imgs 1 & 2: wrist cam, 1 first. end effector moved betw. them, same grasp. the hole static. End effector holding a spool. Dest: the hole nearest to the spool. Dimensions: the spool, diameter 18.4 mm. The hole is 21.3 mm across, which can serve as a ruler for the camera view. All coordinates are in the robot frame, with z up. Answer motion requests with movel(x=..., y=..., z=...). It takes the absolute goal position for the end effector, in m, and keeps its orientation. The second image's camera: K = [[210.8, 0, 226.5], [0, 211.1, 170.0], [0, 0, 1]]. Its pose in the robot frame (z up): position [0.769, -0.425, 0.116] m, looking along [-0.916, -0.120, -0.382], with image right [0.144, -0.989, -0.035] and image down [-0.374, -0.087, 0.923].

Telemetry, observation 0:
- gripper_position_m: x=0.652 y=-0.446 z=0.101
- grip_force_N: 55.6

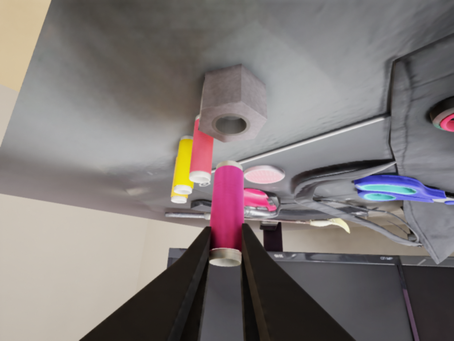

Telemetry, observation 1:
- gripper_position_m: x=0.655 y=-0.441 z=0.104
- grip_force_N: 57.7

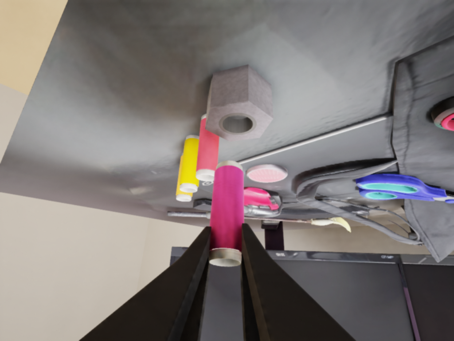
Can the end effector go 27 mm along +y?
movel(x=0.655, y=-0.414, z=0.104)
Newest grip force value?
57.7 N
